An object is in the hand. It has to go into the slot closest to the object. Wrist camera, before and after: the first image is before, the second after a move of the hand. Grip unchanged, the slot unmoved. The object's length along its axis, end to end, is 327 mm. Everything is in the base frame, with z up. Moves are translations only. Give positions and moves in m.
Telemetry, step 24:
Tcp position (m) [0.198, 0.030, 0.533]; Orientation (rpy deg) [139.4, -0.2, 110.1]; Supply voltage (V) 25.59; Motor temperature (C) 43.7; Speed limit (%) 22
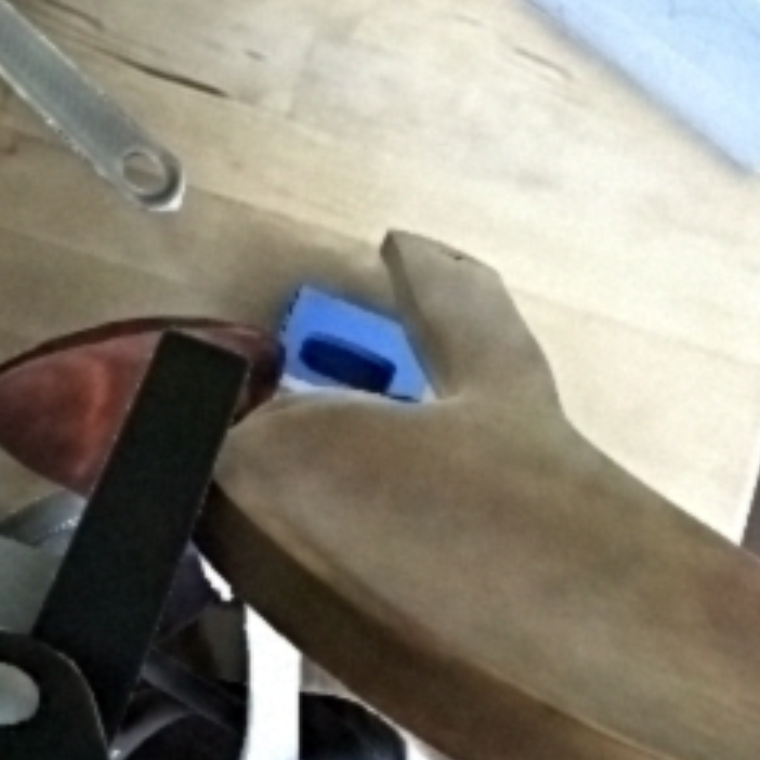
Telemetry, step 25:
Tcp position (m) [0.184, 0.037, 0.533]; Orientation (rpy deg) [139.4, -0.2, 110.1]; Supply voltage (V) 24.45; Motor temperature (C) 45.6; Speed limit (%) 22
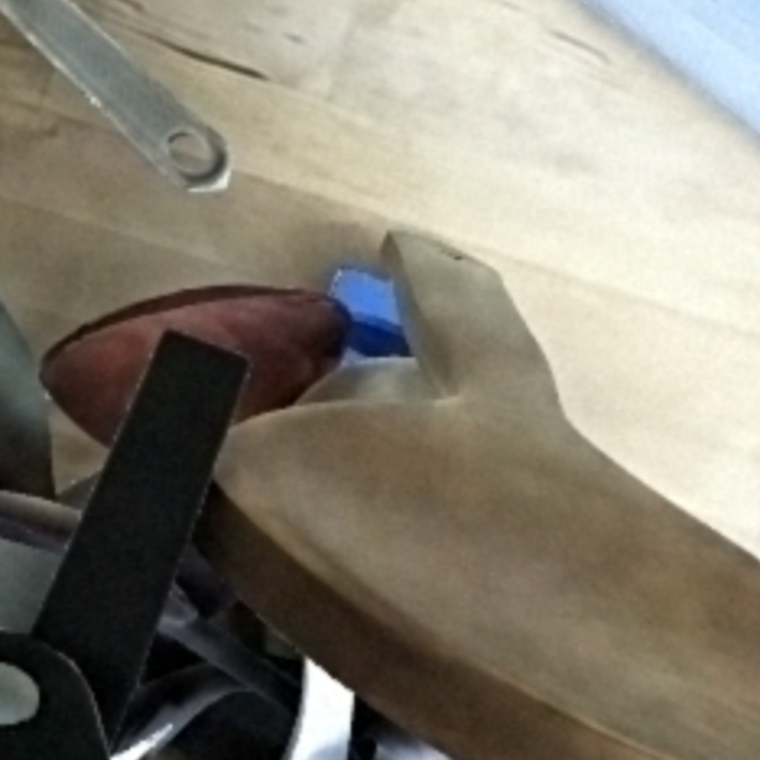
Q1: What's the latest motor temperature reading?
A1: 45.6 C
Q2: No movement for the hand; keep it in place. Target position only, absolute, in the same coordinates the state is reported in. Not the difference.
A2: [0.184, 0.037, 0.533]
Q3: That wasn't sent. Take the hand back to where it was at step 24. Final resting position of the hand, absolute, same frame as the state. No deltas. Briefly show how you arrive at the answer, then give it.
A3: Now at [0.184, 0.037, 0.533]
Move by [0.014, -0.007, 0.000]
x: 0.184 + 0.014 = 0.198
y: 0.037 - 0.007 = 0.030
z: 0.533 + 0.000 = 0.533
=> [0.198, 0.030, 0.533]
